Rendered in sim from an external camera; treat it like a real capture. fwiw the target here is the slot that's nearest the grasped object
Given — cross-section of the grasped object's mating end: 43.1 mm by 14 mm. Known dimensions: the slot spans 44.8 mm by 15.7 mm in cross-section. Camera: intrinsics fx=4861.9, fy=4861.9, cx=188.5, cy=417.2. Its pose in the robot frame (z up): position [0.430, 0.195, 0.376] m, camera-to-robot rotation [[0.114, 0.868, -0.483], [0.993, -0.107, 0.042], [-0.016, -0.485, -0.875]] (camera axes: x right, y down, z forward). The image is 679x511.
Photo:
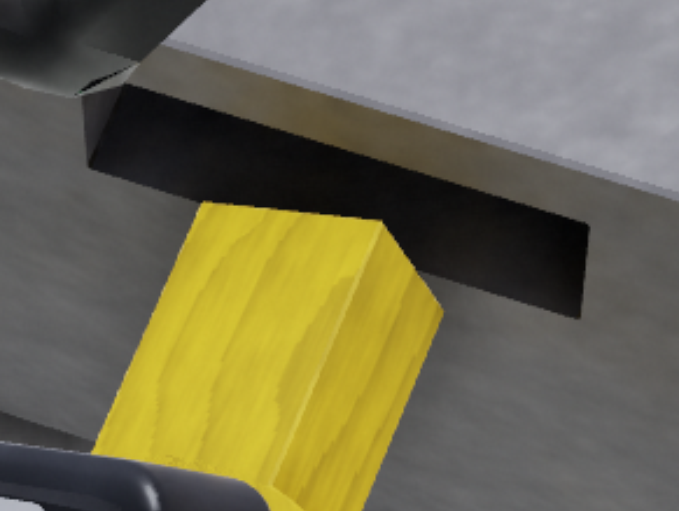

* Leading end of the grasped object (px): (323, 255)
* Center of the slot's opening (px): (331, 195)
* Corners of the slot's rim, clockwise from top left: (79, 68), (590, 224), (580, 320), (87, 168)
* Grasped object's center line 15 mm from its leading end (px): (259, 405)
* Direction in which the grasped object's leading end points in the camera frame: [0.37, -0.85, 0.39]
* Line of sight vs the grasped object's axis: 65 degrees
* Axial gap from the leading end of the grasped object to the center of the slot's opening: 4 mm
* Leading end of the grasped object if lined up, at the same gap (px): (317, 229)
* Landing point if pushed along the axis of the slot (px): (338, 221)
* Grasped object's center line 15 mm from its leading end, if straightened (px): (262, 400)
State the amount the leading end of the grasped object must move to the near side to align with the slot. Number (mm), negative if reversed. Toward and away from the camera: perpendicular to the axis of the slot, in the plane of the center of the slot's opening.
4
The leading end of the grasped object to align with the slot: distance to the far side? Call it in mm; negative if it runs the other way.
-4
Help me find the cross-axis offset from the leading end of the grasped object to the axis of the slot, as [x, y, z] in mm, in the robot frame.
[-0.3, -0.5, 3.8]
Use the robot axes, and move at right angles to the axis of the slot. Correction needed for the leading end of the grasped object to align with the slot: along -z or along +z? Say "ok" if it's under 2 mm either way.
+z
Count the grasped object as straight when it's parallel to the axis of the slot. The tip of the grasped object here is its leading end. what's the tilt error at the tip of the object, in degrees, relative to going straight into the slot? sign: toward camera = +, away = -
+4°
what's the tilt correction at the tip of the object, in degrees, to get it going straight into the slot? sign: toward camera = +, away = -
-4°
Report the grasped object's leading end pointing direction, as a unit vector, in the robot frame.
[-0.88, 0.47, 0.07]
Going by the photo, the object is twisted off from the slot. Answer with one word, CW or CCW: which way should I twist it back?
CW
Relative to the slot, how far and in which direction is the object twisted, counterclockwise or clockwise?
It's twisted 24° counterclockwise.
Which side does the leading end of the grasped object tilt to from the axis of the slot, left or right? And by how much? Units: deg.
0 degrees
